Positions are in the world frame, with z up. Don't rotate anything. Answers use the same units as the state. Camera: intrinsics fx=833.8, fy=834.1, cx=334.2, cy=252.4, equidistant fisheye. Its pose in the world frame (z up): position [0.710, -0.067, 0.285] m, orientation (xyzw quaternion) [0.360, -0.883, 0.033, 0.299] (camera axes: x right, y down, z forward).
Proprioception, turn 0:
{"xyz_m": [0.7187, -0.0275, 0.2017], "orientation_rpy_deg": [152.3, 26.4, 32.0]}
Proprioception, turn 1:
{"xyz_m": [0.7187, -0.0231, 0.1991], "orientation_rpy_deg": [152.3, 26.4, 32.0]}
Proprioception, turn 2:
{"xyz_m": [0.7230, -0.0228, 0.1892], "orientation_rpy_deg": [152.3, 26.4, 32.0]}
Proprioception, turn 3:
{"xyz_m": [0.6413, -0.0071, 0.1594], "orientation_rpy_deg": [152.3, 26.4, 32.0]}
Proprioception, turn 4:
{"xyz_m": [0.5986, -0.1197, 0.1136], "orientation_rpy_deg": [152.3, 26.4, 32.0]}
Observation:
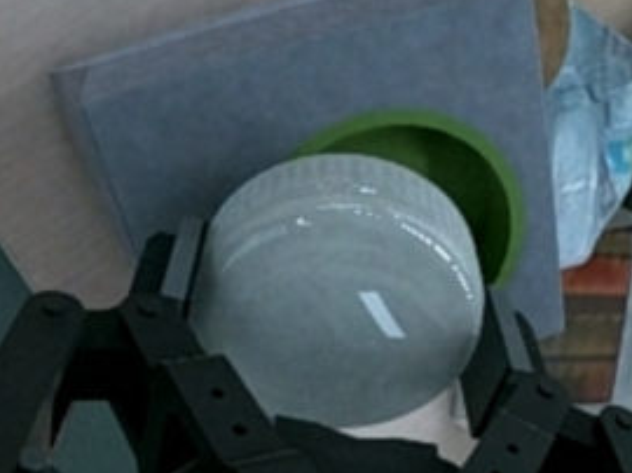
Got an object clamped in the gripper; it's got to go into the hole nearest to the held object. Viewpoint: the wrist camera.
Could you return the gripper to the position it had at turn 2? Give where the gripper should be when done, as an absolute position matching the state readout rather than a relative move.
[0.7230, -0.0228, 0.1892]
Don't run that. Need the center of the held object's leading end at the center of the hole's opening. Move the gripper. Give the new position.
[0.5834, -0.1398, 0.1016]
